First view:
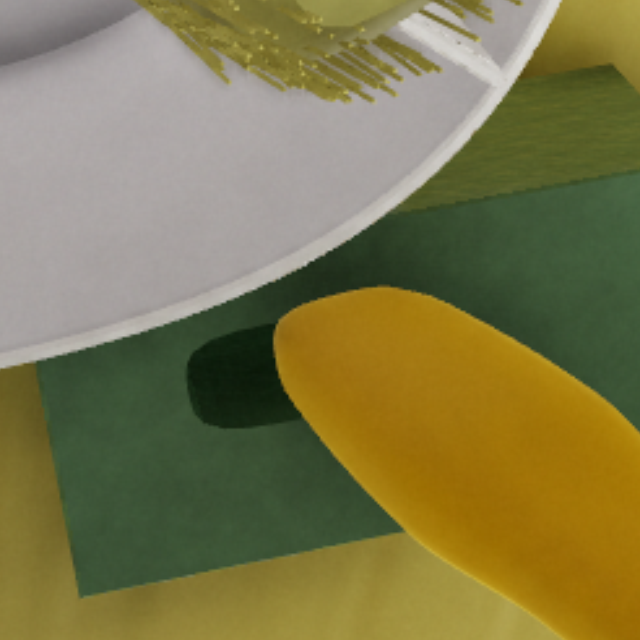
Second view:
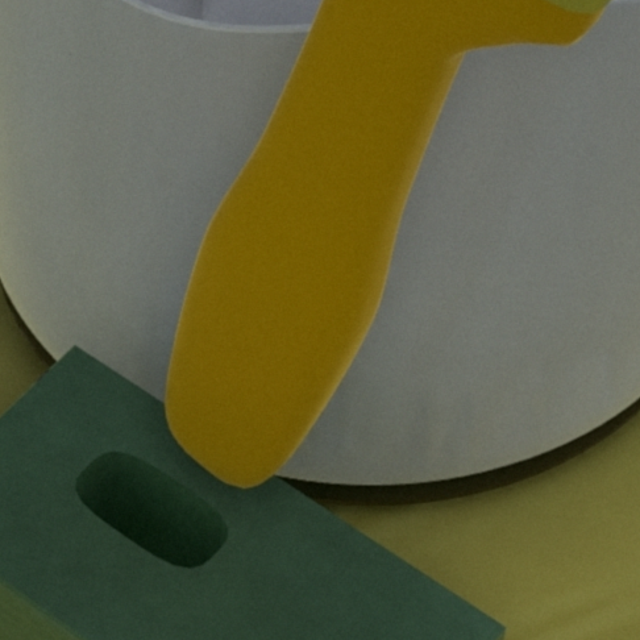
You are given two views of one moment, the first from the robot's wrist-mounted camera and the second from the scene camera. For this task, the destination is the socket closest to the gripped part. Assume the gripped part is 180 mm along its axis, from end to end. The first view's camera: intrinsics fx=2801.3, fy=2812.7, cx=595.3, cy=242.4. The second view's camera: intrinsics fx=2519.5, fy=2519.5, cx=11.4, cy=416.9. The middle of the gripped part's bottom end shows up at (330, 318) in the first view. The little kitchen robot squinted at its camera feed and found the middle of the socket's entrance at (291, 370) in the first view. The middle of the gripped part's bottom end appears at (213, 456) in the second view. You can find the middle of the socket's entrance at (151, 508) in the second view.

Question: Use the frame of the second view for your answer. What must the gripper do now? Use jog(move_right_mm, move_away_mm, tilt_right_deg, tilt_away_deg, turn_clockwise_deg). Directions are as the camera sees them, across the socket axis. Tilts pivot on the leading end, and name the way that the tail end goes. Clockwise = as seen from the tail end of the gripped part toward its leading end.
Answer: jog(-8.1, -3.7, -10, 7, 0)
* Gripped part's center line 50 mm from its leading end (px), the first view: (527, 482)
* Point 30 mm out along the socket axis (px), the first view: (334, 482)
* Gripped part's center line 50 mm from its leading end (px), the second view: (296, 259)
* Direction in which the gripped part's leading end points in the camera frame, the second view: [-0.12, 0.47, 0.87]
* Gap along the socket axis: 7 mm
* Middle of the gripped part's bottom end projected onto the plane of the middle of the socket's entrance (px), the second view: (212, 487)
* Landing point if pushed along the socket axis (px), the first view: (320, 294)
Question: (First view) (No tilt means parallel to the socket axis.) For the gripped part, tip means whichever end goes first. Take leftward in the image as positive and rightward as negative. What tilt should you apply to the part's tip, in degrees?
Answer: -12°
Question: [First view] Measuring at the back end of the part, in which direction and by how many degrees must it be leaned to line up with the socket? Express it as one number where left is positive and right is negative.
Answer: +12°
